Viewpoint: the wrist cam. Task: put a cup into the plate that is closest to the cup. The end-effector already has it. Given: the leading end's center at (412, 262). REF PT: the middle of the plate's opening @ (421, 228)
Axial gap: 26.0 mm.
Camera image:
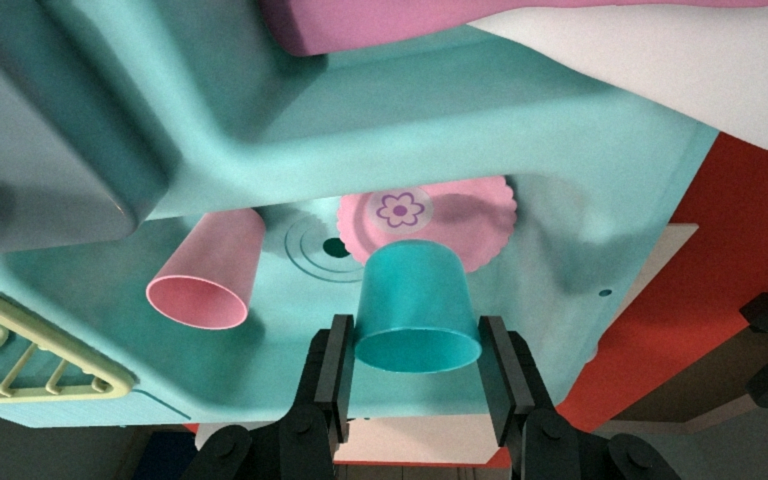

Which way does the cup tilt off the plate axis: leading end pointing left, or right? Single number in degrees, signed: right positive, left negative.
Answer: 0.7
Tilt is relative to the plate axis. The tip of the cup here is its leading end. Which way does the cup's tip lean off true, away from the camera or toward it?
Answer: Toward
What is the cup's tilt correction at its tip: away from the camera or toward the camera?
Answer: The tip needs 6.5° away from the camera.
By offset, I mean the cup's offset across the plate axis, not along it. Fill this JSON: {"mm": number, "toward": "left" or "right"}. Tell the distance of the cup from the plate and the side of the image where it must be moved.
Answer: {"mm": 5, "toward": "right"}
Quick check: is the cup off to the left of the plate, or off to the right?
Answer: It's off to the left.
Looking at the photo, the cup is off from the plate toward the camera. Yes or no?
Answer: Yes
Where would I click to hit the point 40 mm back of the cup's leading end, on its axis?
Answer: (416, 349)
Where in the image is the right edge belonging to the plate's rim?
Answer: (497, 223)
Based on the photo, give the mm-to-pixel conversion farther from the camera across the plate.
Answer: 1.4
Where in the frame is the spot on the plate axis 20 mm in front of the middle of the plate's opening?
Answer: (423, 257)
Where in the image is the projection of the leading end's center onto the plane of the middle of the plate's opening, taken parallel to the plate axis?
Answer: (410, 223)
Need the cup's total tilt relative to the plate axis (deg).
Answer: 6.5°
